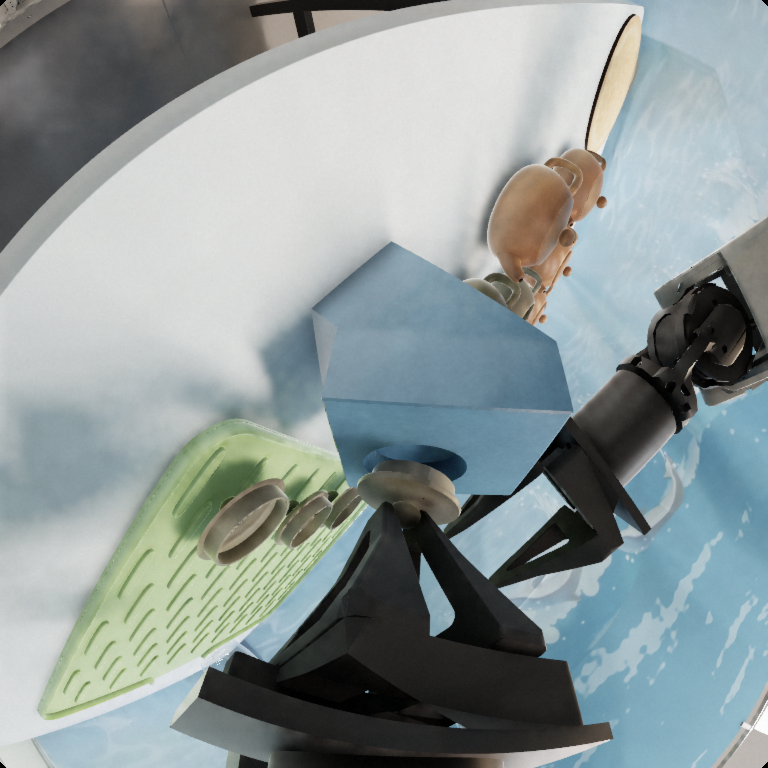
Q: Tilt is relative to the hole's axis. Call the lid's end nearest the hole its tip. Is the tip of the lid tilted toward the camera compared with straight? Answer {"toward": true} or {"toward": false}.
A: {"toward": false}
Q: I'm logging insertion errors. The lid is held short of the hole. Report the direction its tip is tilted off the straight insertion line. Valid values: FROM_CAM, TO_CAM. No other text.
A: FROM_CAM
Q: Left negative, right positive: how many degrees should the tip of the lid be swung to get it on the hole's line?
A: -11°
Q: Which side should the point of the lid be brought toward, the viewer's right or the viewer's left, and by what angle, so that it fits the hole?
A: The viewer's left, 11°
